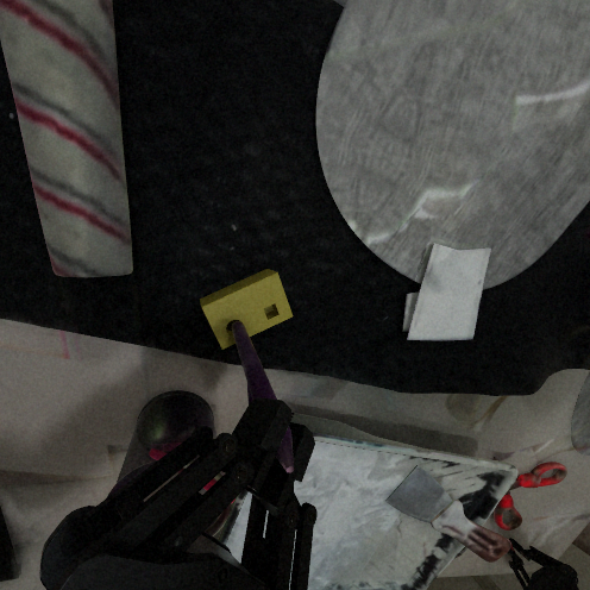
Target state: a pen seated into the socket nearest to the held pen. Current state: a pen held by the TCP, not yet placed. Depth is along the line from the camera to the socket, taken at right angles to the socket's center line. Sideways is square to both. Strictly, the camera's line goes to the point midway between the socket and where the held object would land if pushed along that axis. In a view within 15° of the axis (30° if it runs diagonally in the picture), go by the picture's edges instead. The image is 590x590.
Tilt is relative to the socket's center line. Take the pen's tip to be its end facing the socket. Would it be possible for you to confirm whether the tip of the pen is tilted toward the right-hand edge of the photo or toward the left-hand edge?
It is tilted toward the right-hand edge.
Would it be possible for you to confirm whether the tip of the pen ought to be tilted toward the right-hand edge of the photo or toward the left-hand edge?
It ought to be tilted toward the left-hand edge.
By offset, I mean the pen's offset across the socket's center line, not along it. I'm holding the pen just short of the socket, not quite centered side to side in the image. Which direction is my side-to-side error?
Rightward.
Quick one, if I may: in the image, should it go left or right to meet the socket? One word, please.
left
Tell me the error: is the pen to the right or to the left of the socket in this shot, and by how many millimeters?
To the right, 2.7 millimeters
